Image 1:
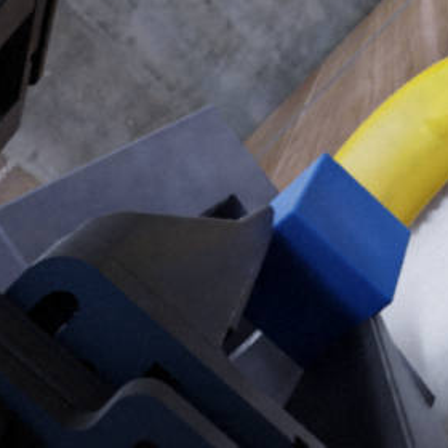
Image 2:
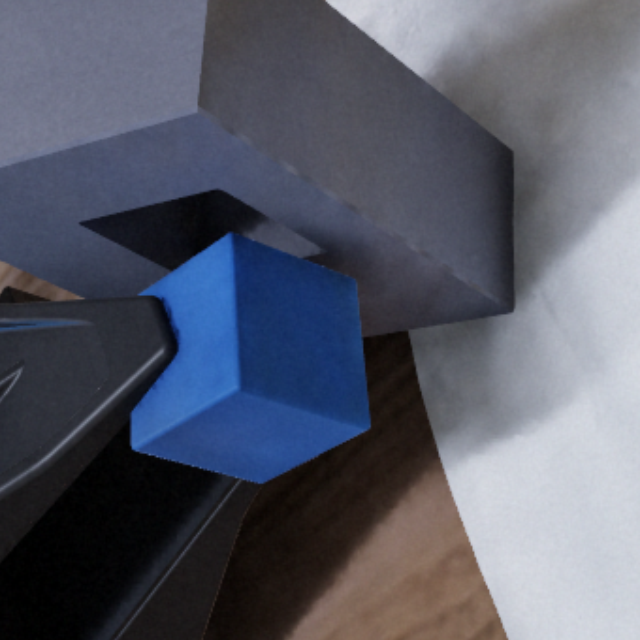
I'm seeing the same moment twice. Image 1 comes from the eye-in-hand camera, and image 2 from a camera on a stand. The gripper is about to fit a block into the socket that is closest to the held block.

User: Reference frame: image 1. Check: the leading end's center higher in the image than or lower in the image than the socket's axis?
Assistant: lower

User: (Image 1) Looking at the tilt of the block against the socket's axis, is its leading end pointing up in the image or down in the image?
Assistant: down

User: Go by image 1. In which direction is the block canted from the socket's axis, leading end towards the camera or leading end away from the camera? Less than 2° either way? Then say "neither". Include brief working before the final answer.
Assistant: If it were straight, the block would be seen about 43° from end-on
It's seen about 54° from end-on
Its back end leans 54 - 43 = 11° away from the camera, so its leading end points towards the camera
Answer: towards

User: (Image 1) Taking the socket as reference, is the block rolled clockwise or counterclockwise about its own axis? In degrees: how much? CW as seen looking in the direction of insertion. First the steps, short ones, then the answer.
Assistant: Across its leading end, its midline runs from (231, 251) to (320, 332)
Matched to the socket, that would run from (237, 244) to (315, 340)
So it's rolled about 14° counterclockwise
Answer: 14° counterclockwise

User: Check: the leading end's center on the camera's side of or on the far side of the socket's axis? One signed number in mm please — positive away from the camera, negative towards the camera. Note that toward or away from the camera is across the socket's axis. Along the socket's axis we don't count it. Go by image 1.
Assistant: 1.5

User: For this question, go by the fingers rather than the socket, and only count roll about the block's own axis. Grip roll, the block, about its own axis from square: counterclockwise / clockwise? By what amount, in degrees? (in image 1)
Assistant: 0°

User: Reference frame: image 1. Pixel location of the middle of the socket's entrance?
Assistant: (232, 271)

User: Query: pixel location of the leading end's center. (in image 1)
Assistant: (276, 292)

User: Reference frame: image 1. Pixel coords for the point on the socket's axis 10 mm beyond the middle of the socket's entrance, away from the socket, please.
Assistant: (258, 250)

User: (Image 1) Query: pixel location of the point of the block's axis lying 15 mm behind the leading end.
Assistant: (322, 251)

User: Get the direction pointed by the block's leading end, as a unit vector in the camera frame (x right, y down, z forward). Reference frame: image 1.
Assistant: [-0.67, 0.65, 0.37]

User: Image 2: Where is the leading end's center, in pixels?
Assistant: (243, 288)

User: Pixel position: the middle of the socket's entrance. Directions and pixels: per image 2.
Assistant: (203, 237)

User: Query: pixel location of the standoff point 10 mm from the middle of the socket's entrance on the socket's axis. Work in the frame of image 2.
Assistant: (198, 298)

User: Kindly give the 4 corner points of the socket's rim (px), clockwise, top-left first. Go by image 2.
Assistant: (76, 222), (219, 188), (328, 252), (189, 280)

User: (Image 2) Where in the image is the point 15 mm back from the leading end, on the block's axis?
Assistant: (247, 374)

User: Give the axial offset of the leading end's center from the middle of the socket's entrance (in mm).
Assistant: 5.5

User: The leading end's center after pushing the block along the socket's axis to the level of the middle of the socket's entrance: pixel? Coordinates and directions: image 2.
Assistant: (245, 255)

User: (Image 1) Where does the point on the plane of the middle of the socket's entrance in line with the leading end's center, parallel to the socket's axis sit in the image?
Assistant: (261, 303)

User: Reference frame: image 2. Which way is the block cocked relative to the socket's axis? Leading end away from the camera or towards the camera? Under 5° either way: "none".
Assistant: away

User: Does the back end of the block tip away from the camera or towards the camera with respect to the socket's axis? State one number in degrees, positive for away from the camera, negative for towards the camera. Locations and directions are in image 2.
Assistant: -9

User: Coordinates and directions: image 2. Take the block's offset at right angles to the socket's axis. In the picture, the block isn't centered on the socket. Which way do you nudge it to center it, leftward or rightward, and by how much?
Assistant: Leftward, 6.8 mm

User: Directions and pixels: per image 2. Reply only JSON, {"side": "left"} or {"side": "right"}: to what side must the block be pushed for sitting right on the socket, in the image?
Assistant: {"side": "left"}
